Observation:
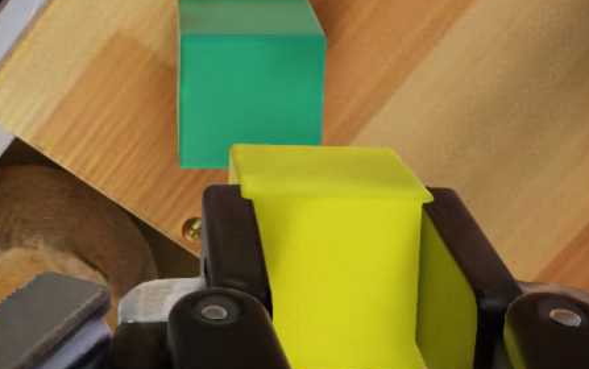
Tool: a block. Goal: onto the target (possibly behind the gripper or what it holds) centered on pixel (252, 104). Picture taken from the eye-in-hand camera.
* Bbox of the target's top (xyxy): [180, 36, 327, 169]
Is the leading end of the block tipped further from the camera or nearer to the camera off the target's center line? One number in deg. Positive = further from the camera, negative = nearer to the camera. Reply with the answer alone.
9.8
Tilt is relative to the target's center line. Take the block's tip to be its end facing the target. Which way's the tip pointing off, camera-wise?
Away from the camera.
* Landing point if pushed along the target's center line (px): x=288, y=155
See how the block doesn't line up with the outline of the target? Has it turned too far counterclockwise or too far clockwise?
clockwise
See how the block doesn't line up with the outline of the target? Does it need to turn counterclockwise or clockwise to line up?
counterclockwise
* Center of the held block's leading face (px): x=307, y=224
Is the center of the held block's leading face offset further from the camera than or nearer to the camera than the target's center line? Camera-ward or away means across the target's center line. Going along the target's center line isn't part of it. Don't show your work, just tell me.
Further
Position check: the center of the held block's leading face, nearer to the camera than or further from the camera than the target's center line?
Further
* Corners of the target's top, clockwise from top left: x=181, y=36, x=327, y=36, x=320, y=169, x=180, y=169
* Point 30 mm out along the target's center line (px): x=267, y=169
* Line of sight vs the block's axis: 20.1 degrees
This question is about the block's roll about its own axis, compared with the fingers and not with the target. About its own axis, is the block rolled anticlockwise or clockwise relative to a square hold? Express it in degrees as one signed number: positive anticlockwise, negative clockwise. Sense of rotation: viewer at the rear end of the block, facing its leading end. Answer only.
-0.3
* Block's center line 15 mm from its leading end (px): x=320, y=253
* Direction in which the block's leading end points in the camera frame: [-0.02, -0.12, 0.99]
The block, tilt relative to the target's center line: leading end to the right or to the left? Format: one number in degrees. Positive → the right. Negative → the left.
-2.4
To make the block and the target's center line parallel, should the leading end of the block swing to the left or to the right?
Right
